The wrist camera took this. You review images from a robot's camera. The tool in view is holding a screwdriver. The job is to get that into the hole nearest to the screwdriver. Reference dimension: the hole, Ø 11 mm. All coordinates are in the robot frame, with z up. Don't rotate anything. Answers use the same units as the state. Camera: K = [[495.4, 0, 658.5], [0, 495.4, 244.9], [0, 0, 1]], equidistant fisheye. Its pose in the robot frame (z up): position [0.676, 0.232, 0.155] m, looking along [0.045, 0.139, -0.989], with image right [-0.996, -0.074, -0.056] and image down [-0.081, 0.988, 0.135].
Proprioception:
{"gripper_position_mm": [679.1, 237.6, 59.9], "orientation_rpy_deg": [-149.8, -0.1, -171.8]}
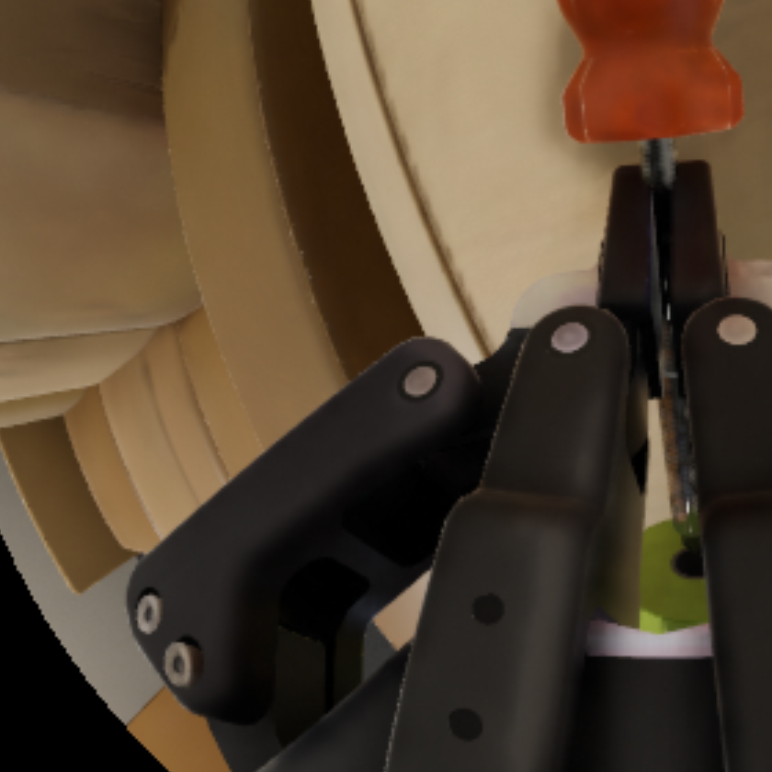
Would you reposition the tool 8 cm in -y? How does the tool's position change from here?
[0.0, -80.0, 0.0]
